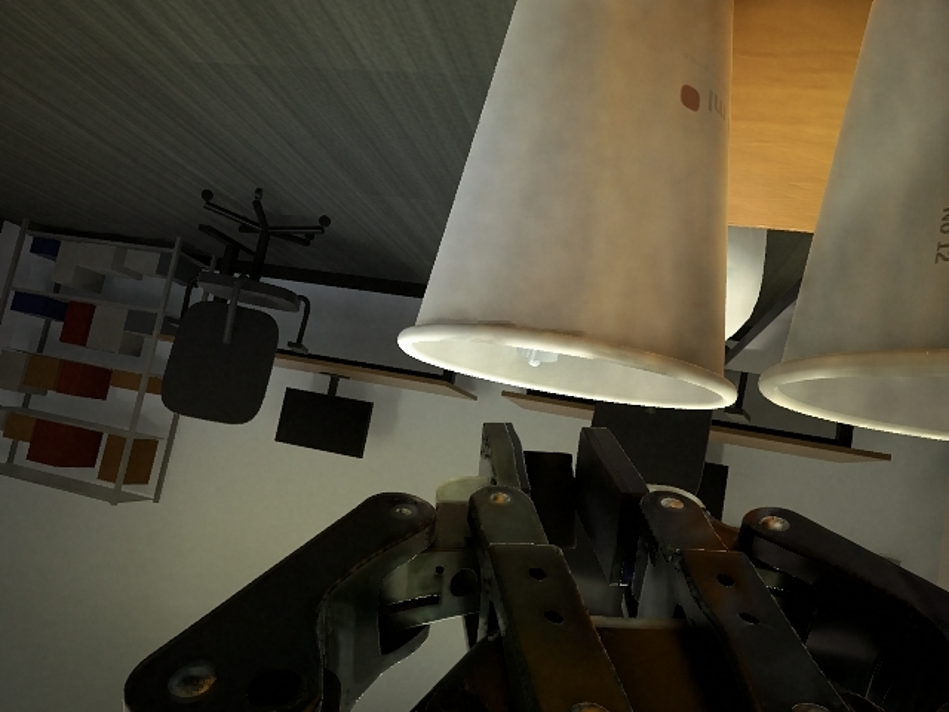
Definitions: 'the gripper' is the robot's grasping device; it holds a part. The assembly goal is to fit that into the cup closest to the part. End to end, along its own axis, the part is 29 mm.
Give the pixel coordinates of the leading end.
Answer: [541, 451]
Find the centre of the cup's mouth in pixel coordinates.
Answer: [560, 377]
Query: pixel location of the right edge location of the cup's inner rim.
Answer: [721, 405]
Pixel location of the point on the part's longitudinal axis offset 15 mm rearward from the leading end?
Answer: [540, 511]
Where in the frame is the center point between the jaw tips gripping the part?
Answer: [540, 457]
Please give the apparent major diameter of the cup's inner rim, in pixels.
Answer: 319 px
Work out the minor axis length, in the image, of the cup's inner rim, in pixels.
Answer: 39 px
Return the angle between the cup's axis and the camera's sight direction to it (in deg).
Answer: 83°
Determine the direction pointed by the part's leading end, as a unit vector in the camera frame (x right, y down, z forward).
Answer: [0.05, -0.99, 0.16]
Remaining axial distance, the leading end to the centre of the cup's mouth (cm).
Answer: 2.03 cm
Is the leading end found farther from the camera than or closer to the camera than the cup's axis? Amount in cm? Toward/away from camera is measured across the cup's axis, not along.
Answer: Can't tell exactly from this view: probably between 1.40 cm closer and 0.10 cm farther. I'd look again from closer, or from another side.
